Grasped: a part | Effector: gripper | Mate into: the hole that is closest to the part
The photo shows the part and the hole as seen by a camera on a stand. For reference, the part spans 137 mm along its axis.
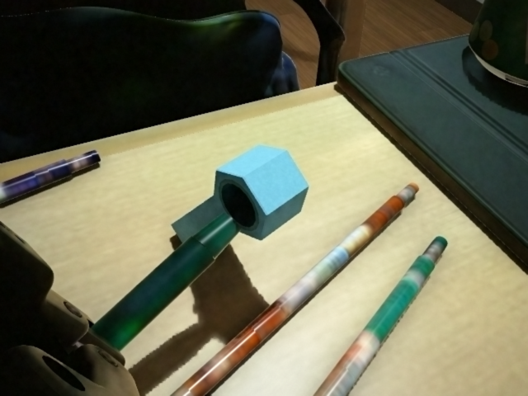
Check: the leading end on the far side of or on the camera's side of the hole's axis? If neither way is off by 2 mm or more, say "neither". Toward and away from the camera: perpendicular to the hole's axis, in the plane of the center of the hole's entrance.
far side
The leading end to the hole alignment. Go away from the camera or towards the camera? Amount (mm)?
5.2 mm towards
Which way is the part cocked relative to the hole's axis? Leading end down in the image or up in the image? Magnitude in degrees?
9° up
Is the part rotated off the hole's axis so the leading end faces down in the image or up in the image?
up
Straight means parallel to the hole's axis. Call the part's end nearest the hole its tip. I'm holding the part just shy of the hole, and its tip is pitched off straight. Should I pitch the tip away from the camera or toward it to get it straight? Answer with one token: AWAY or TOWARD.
AWAY
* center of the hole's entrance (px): (238, 205)
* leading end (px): (232, 221)
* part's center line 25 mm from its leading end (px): (177, 271)
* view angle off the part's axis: 78°
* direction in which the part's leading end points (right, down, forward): [0.70, -0.65, 0.29]
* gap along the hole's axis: 2.6 mm
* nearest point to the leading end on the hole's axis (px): (232, 209)
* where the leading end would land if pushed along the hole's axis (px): (237, 217)
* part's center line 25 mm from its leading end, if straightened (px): (173, 260)
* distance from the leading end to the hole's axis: 6.1 mm
